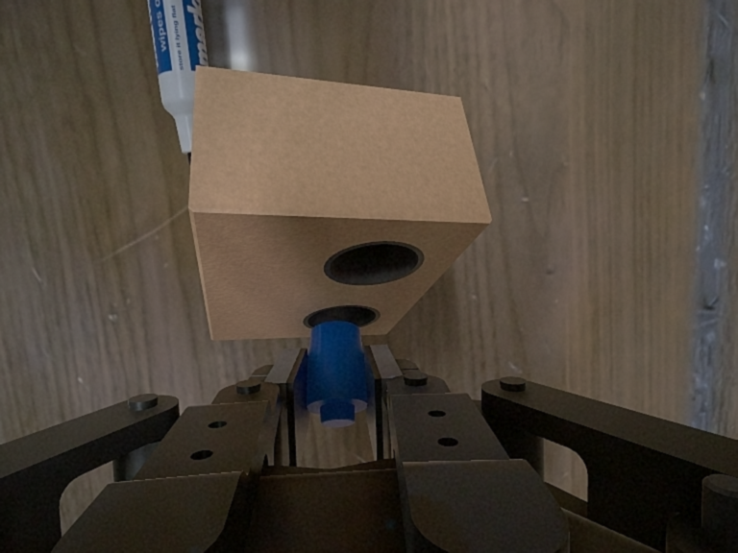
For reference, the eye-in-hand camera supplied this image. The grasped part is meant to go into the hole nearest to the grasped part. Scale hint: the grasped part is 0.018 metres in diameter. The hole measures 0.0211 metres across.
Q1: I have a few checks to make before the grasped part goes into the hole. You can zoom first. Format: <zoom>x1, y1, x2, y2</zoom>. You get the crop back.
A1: <zoom>210, 260, 410, 460</zoom>
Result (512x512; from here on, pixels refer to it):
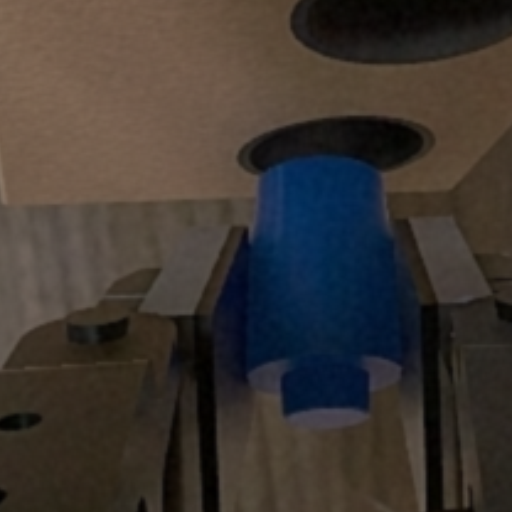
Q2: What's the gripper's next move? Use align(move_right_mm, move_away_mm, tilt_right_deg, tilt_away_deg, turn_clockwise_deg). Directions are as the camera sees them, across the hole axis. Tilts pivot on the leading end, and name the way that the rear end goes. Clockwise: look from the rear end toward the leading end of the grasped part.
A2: align(2.3, -3.0, 3, 7, 0)
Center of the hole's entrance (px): (336, 151)
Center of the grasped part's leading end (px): (320, 182)
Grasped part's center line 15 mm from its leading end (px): (323, 301)
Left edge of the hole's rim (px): (248, 160)
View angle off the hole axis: 71°
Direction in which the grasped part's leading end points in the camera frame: [-0.06, -0.85, 0.52]
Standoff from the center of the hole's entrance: 2.7 mm
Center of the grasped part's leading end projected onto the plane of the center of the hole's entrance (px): (318, 160)
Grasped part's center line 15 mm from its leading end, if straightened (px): (331, 305)
